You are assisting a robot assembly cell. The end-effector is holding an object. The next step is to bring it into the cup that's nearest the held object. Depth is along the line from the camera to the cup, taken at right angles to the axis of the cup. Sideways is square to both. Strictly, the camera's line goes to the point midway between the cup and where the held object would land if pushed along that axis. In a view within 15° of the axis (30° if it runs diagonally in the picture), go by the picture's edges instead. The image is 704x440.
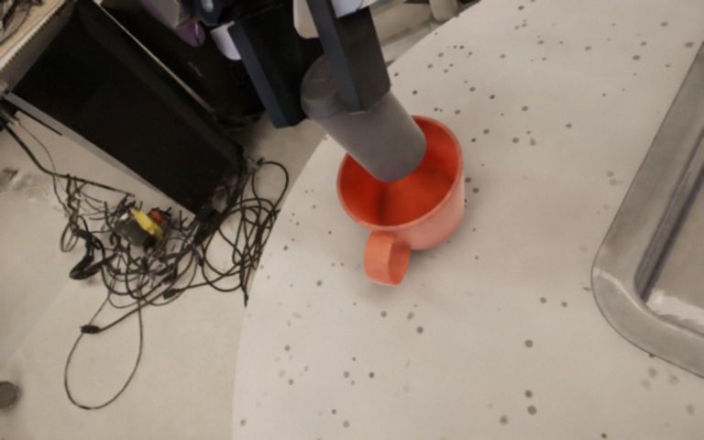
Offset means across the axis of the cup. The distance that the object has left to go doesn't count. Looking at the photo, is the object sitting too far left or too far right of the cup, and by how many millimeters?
Too far right, 4 mm

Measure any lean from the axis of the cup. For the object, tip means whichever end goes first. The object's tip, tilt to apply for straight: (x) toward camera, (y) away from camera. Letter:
y

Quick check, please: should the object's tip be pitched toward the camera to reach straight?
No

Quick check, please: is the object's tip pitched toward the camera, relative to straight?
Yes

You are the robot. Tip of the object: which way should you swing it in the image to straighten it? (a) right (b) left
b

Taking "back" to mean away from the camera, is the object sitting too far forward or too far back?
too far back
